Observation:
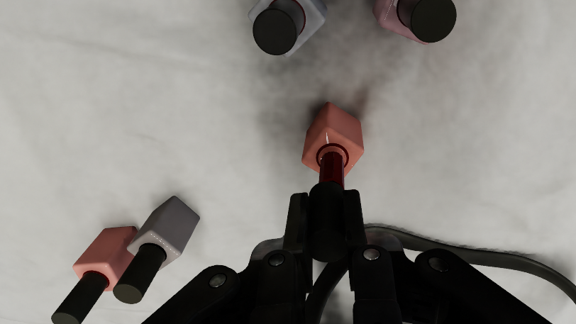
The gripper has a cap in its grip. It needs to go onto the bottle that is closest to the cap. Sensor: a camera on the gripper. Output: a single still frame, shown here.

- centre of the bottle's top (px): (331, 188)
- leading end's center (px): (327, 196)
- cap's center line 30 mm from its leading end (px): (327, 238)
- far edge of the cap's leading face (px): (326, 211)
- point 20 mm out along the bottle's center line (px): (330, 213)
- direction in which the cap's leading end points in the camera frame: [0.00, -0.53, 0.85]
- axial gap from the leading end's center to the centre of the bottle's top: 10.2 mm
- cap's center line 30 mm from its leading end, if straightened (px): (325, 238)
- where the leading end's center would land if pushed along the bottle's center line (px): (327, 185)

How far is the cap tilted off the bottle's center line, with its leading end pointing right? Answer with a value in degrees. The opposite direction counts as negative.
-1

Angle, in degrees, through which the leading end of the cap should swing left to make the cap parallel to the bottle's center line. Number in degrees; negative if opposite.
-1

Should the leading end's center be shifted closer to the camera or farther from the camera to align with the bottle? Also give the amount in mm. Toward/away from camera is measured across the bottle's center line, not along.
farther, 2.1 mm

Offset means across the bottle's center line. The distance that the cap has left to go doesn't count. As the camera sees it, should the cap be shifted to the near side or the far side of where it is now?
the far side
